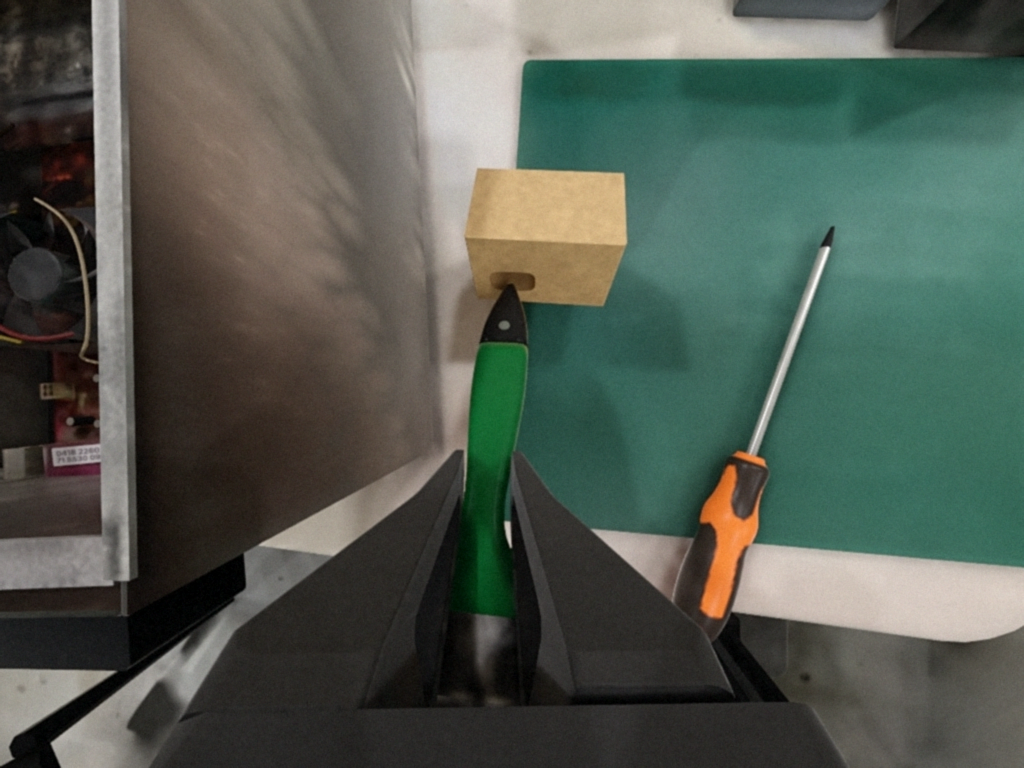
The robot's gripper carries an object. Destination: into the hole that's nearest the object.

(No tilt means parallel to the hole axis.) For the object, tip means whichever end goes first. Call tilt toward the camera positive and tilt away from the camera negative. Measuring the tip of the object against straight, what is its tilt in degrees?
-7°
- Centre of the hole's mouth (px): (512, 281)
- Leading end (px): (511, 284)
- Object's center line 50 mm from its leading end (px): (500, 374)
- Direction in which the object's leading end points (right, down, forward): [0.09, -0.88, 0.48]
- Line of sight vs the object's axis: 45°
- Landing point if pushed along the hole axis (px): (511, 282)
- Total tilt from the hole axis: 7°
